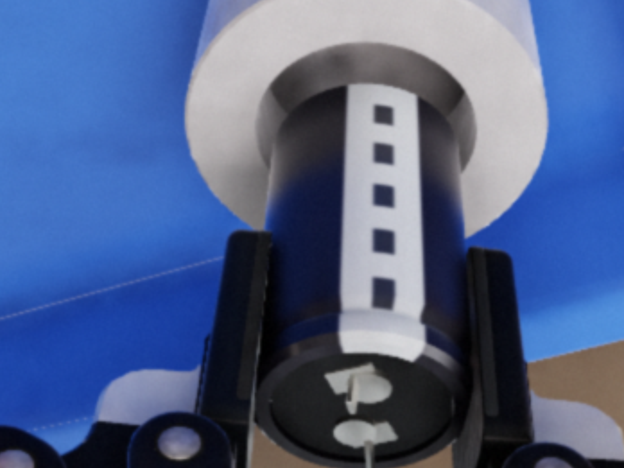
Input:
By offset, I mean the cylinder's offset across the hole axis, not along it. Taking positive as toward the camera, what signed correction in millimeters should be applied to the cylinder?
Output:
+3.8 mm
